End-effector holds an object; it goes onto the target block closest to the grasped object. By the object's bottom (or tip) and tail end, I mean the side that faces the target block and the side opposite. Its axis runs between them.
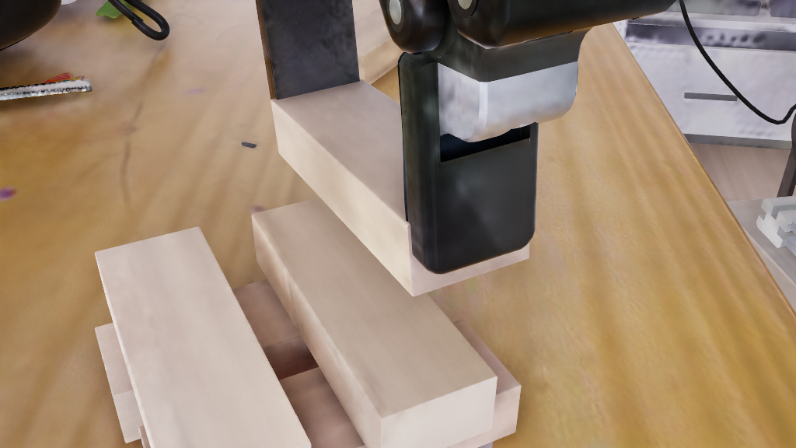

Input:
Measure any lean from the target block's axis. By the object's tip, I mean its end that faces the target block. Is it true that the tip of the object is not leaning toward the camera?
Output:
No
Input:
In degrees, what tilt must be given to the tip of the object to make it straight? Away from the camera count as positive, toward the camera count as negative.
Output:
+5°
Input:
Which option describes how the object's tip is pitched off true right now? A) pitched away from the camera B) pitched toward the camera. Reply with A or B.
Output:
B
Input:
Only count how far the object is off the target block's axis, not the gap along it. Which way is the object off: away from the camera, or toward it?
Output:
away
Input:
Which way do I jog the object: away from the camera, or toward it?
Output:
toward
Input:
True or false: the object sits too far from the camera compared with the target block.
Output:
True
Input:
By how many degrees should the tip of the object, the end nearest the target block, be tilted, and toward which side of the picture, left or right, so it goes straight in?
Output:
4° to the left
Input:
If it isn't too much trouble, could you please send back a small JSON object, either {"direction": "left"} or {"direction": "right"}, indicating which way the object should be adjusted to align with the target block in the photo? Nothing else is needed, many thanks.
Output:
{"direction": "left"}
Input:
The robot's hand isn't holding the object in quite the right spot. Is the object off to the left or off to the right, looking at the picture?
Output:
It's off to the right.
